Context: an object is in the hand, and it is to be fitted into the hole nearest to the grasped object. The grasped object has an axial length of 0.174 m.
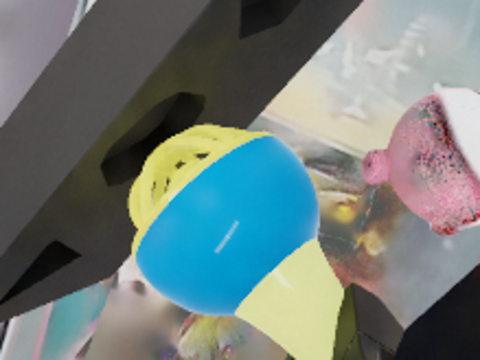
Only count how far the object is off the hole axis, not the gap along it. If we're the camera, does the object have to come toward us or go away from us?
away from us
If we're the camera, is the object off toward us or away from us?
toward us
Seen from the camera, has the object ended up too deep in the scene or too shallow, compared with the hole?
Too shallow
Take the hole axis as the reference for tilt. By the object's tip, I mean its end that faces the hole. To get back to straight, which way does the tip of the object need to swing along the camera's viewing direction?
Toward the camera
